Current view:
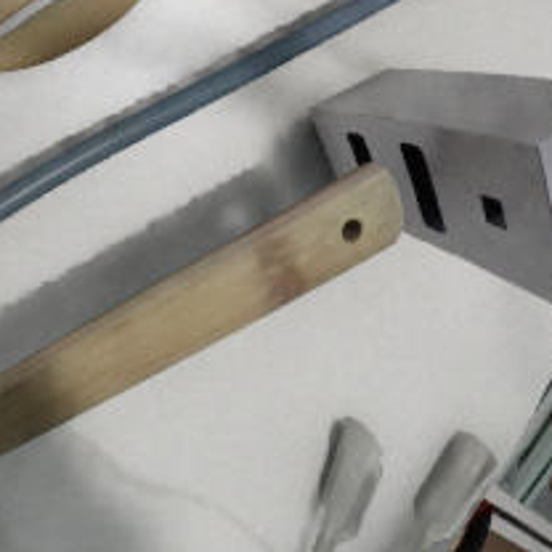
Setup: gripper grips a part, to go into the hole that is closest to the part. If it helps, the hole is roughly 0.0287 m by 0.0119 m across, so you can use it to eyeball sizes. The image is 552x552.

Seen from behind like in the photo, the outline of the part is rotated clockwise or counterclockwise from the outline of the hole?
clockwise

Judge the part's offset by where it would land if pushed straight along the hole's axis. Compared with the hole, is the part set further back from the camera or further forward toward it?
Further forward

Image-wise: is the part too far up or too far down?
Too far up

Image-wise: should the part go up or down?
Down

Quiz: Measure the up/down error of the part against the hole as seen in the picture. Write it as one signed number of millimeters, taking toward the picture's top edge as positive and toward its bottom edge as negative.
+2.4 mm
